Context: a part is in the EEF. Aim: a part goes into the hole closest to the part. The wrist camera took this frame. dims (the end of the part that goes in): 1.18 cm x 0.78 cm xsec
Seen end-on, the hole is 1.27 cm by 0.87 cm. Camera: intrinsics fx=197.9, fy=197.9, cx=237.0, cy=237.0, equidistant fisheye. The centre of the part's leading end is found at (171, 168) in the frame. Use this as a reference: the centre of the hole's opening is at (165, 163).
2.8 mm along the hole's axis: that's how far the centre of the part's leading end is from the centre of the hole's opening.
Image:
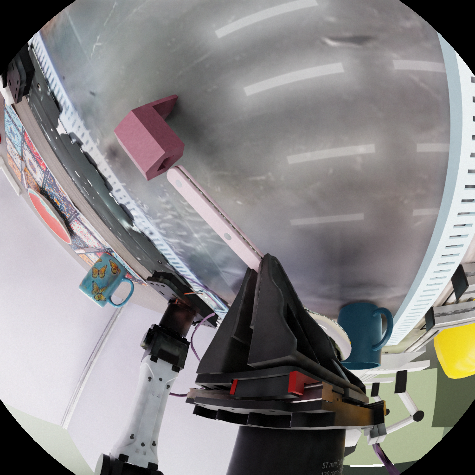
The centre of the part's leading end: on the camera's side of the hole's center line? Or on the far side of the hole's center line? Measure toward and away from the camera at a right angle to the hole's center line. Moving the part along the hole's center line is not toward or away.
far side
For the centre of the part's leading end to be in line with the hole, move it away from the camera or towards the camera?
towards
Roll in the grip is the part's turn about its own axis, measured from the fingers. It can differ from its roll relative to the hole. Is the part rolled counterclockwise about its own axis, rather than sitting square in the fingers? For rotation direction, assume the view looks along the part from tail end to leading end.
yes
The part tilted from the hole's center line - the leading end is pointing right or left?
left
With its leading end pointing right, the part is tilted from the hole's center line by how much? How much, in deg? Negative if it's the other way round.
-3
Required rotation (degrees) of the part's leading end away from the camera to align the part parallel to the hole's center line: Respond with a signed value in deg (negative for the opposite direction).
-3
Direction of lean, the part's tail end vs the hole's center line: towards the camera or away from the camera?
towards
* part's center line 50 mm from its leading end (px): (223, 225)
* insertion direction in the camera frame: [-0.62, -0.76, -0.21]
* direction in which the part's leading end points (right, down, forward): [-0.67, -0.73, -0.17]
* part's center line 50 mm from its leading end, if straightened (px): (219, 228)
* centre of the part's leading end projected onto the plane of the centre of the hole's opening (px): (168, 165)
